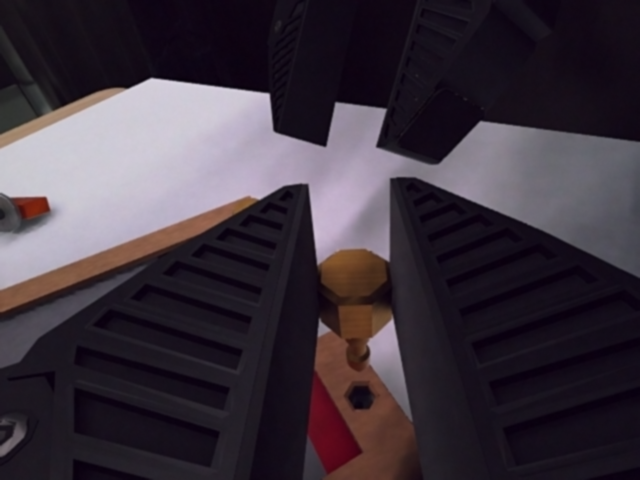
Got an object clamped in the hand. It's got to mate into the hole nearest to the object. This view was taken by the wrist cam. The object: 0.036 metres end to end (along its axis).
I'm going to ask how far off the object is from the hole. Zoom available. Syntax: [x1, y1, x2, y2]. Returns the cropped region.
[250, 260, 420, 430]
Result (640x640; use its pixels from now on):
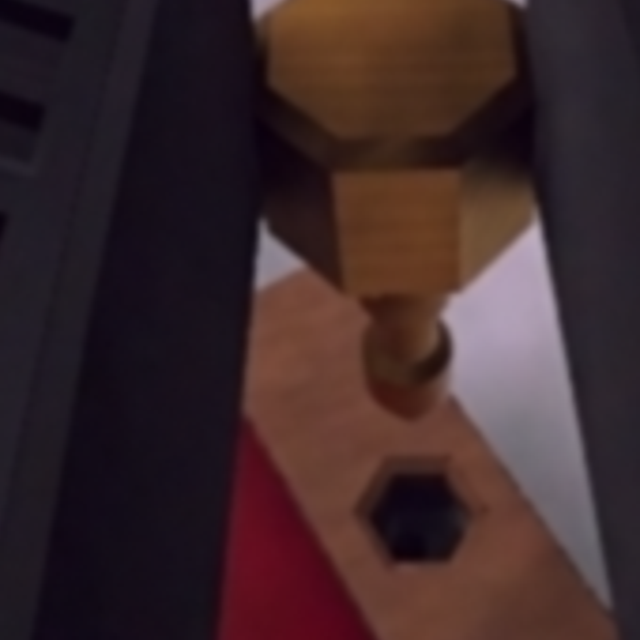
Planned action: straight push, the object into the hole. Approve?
Yes. It's lined up and straight, so slide it straight in.
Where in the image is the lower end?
(410,406)
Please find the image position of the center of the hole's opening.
(420,510)
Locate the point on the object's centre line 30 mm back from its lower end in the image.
(394,123)
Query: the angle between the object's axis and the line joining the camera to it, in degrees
30°
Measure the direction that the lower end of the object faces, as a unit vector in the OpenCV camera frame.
[0.10, 0.74, 0.67]
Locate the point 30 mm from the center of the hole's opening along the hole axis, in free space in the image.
(397,278)
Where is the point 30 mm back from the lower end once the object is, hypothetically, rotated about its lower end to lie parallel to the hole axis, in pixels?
(383,121)
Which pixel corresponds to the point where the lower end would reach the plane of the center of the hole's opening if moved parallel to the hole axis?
(420,509)
